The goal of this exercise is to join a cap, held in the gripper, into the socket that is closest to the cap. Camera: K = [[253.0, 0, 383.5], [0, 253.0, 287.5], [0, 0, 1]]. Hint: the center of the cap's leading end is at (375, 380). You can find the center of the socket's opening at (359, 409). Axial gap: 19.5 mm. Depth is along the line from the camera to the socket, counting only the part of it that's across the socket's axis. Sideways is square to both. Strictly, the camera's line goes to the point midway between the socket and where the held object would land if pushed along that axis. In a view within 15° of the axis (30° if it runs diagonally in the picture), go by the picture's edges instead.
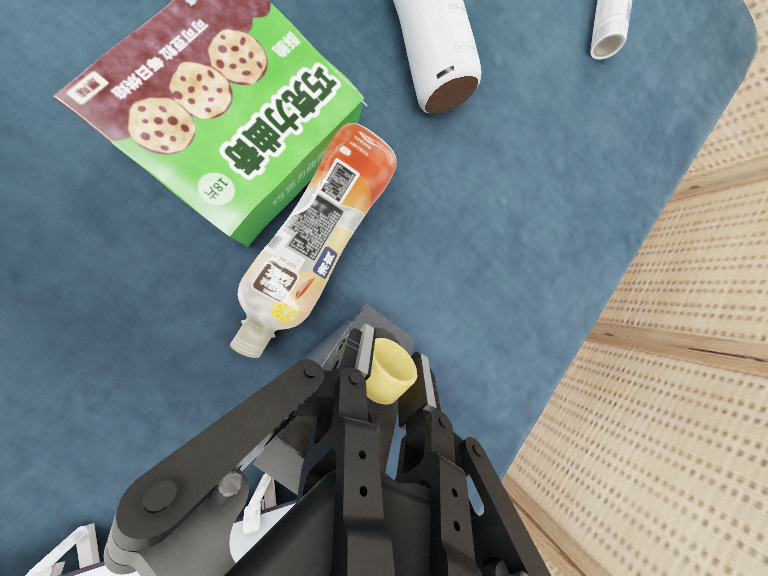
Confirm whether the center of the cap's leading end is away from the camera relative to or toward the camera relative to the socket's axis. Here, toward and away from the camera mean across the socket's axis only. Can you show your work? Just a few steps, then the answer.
Leading end at (375, 380), socket at (359, 409)
Gap along the axis ≈ 19.5 mm
Pushed straight in, it lands at (358, 398)
Its miss has a component of 6.3 px away from the camera
Scale that way ≈ 1.34 px/mm
Offset = 6.3 / 1.34 = 4.7 mm
=> away
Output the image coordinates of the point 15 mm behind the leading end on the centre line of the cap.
(390, 363)
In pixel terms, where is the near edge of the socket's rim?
(342, 426)
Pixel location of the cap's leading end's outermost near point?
(362, 393)
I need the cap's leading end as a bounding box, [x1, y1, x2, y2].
[352, 358, 397, 405]
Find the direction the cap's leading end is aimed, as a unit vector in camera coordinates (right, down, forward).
[-0.55, 0.75, 0.38]
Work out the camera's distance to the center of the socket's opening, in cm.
16.3 cm
